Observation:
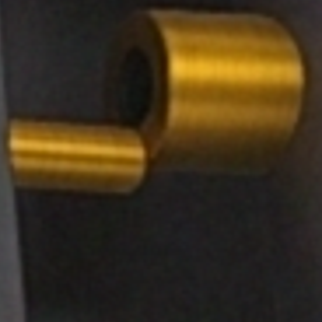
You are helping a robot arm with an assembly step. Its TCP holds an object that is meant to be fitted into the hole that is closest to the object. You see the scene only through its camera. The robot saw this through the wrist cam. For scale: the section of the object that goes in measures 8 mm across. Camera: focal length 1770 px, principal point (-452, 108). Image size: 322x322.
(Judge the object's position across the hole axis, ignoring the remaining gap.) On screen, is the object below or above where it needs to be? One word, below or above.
below
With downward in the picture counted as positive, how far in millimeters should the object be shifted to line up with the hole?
-9.0 mm
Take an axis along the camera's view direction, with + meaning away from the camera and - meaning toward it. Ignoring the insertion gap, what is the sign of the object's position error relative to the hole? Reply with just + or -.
-
